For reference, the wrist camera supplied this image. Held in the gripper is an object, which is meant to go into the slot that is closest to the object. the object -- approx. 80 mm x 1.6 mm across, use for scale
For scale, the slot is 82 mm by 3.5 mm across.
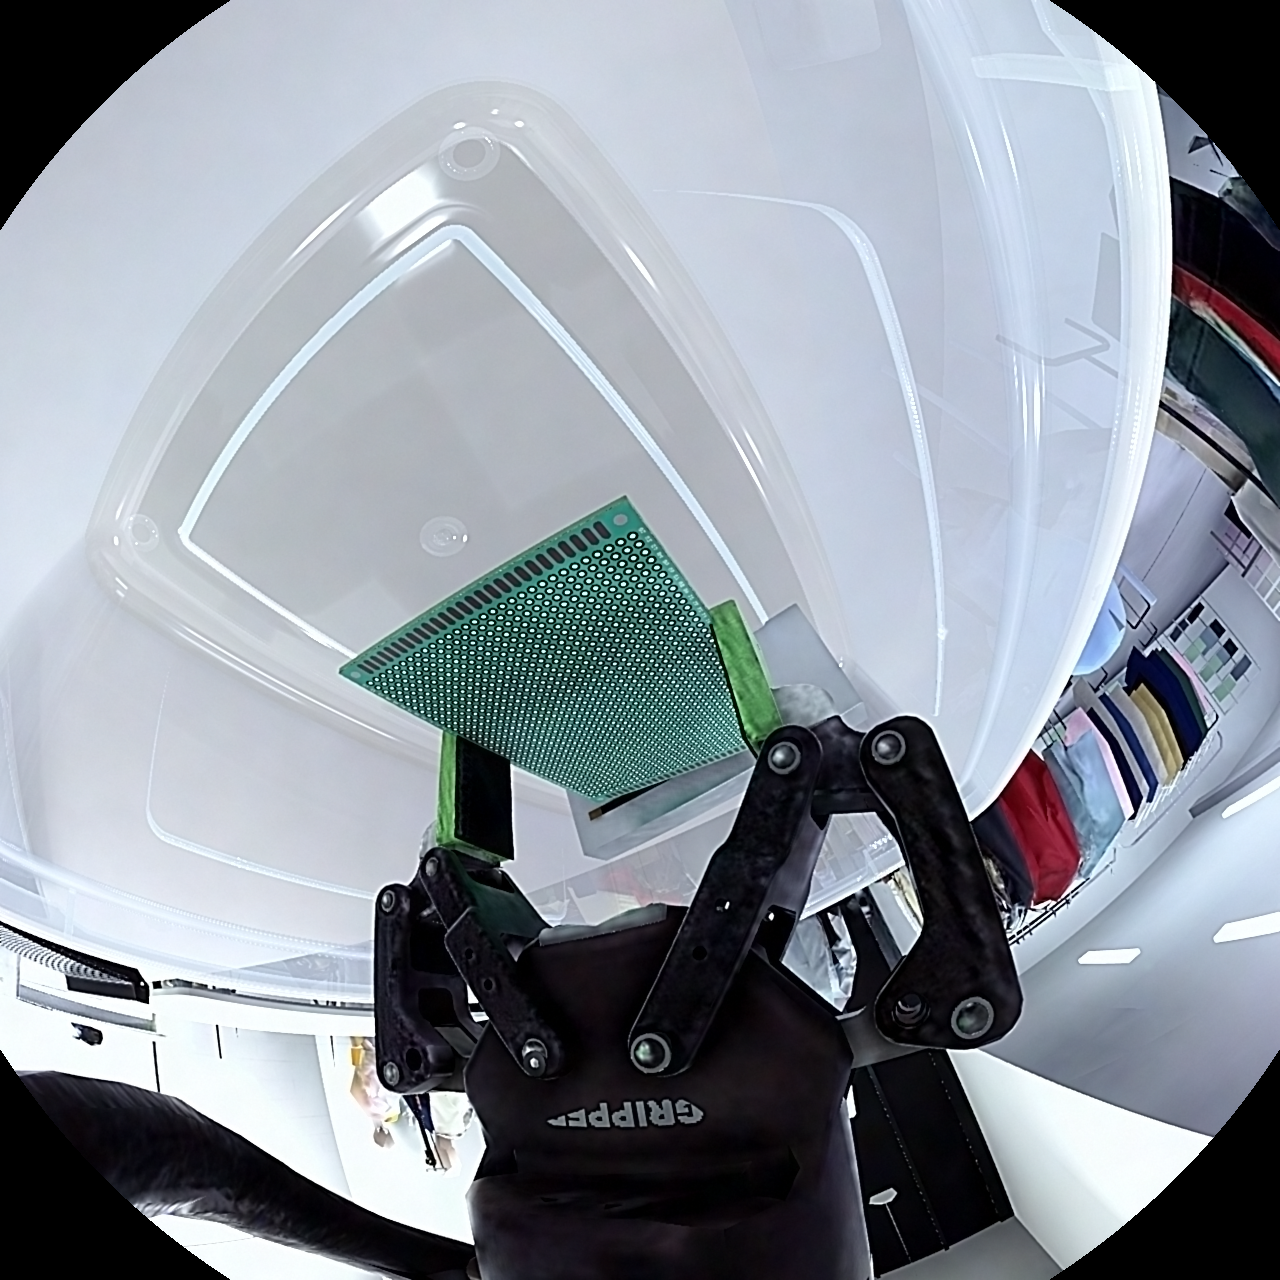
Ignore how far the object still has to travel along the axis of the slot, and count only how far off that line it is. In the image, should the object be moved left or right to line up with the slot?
Left
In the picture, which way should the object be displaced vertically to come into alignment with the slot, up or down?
Up
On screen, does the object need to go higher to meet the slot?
Yes
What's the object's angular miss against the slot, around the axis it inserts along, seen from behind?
9 degrees clockwise
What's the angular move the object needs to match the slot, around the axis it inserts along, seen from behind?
9 degrees counterclockwise
